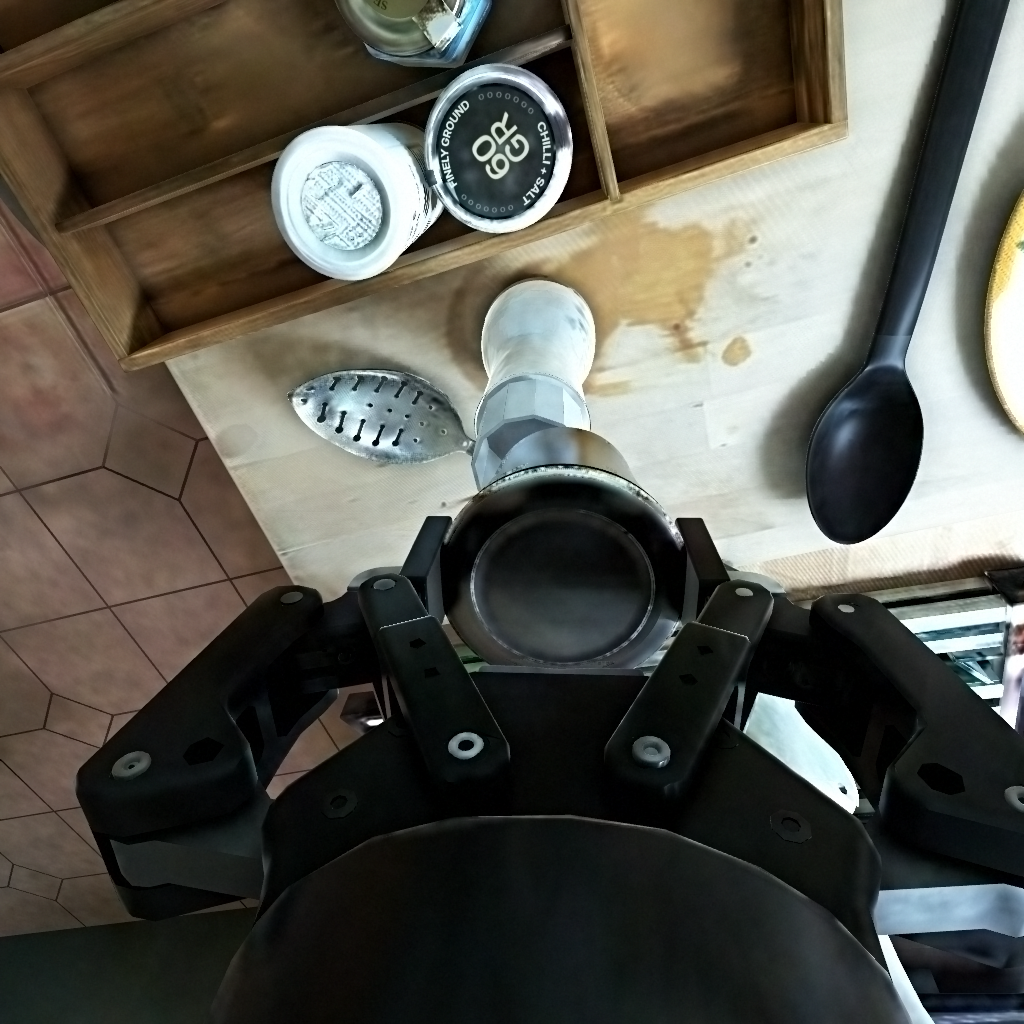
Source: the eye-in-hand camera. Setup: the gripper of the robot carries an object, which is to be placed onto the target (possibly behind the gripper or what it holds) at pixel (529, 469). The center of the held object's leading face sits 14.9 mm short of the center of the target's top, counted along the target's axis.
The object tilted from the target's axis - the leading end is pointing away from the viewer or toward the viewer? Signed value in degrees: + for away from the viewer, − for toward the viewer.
+6.4
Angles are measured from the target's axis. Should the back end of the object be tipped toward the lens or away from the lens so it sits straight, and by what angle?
Away from the lens, 6.4°
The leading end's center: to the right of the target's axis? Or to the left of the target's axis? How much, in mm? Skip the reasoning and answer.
right, 11.8 mm
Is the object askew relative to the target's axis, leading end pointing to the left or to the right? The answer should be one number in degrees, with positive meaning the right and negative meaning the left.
+1.4
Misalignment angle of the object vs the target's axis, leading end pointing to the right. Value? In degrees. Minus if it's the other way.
+1.4
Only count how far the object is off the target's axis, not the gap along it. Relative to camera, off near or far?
Far
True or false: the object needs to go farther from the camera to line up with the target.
False
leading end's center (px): (563, 494)
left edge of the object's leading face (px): (493, 492)
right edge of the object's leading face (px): (634, 495)
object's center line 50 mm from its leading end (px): (562, 567)
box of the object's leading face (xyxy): [493, 426, 634, 555]
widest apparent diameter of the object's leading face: 141 px
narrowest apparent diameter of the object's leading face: 129 px
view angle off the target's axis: 27.6 degrees
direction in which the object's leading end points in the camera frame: [0.08, -0.42, 0.90]
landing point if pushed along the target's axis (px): (562, 473)
